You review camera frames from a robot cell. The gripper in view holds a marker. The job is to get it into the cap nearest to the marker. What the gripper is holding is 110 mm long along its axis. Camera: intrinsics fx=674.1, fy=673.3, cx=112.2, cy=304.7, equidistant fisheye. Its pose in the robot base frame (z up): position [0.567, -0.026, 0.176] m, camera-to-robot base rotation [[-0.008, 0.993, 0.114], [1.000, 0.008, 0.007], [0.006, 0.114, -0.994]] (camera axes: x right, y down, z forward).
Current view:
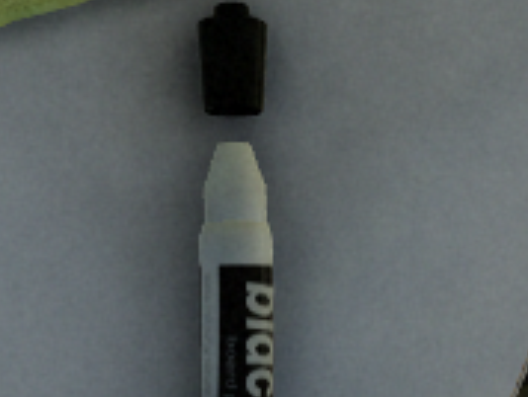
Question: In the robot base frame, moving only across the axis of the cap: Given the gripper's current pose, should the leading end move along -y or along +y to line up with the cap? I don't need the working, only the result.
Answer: +y
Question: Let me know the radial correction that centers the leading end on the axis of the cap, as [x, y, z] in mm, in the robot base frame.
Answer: [0.0, 1.4, -7.9]
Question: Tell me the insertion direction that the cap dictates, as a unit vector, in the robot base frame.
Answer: [-1.00, 0.00, 0.00]
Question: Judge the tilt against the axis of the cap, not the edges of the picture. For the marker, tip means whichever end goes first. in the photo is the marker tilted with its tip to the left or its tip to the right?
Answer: left
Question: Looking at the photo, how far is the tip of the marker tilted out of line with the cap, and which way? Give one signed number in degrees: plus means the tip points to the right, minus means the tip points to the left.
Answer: -2°
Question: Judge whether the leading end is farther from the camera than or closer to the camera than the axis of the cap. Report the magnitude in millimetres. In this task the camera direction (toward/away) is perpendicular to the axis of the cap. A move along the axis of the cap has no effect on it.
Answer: Unclear from this view: somewhere between 17.0 mm closer and 1.0 mm farther. A closer look or another angle would help.
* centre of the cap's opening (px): (233, 111)
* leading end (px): (233, 145)
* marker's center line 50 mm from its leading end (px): (236, 357)
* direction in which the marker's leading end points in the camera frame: [-0.01, -1.00, -0.02]
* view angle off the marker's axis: 78°
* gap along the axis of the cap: 9.8 mm
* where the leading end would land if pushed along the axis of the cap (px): (233, 105)
